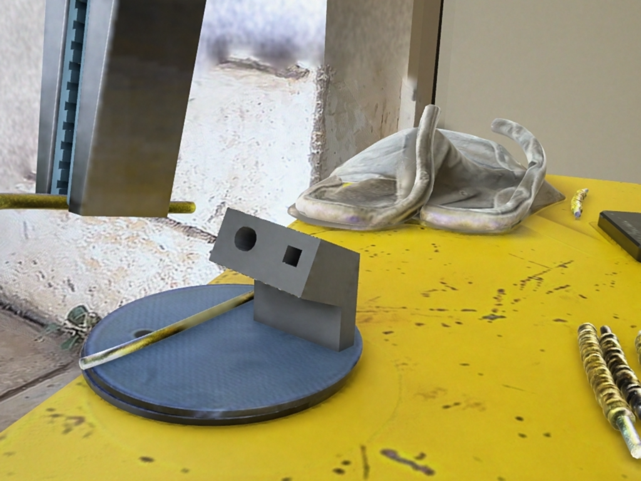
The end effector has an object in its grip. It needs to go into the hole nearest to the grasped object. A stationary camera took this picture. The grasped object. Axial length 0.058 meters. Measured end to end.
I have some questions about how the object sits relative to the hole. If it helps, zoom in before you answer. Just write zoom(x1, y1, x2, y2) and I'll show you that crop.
zoom(140, 170, 260, 290)
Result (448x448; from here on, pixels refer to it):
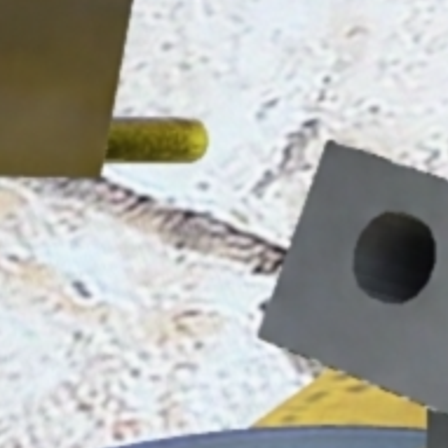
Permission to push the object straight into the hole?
Not yet. Tilt the object's tail end 11.8° up in the image, pivoting on its leading end. Shift the object 4 mm down in the image and 5 mm closer to the camera. Then guide it straight in.
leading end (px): [196, 140]
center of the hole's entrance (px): [394, 257]
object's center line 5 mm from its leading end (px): [146, 138]
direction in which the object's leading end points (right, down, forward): [0.54, -0.02, 0.84]
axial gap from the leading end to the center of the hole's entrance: 20 mm
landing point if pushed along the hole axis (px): [365, 197]
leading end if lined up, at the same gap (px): [225, 205]
